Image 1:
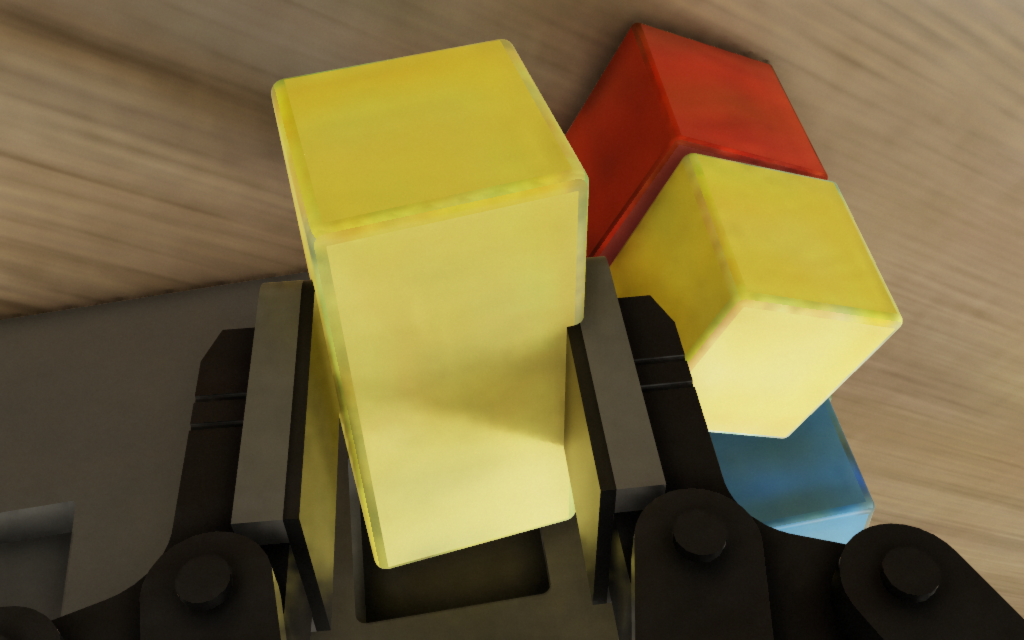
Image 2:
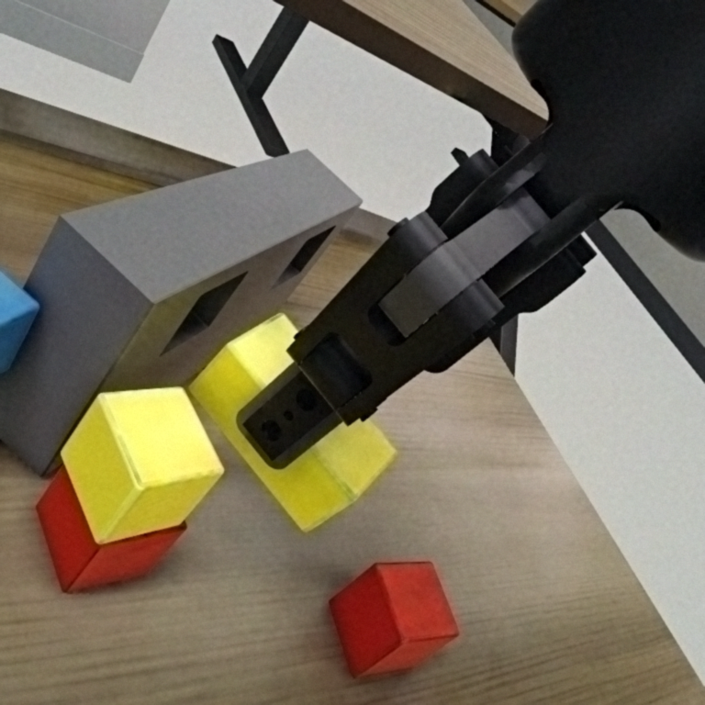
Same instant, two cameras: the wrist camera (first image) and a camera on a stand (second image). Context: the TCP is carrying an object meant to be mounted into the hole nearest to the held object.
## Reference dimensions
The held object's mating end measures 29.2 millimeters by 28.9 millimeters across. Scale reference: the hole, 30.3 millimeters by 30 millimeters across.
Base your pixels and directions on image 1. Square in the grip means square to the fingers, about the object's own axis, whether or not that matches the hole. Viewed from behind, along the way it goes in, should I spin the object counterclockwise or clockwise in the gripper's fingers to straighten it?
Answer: clockwise

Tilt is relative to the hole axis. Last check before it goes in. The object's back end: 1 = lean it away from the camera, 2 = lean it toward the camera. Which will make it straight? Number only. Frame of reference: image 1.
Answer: 2

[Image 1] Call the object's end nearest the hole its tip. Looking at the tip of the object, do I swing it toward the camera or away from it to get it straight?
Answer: Away

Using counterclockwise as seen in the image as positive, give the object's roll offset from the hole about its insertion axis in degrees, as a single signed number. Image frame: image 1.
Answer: 9

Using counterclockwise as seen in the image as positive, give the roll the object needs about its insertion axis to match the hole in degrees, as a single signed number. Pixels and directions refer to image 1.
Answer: -9

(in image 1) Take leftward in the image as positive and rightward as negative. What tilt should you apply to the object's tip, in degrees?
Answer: -5°

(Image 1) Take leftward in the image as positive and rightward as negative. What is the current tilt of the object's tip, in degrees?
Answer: 5°

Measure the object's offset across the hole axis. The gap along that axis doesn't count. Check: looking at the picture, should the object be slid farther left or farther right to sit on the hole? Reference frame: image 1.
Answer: Farther left

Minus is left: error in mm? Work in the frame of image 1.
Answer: 3 mm

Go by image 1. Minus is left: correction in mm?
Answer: -3 mm
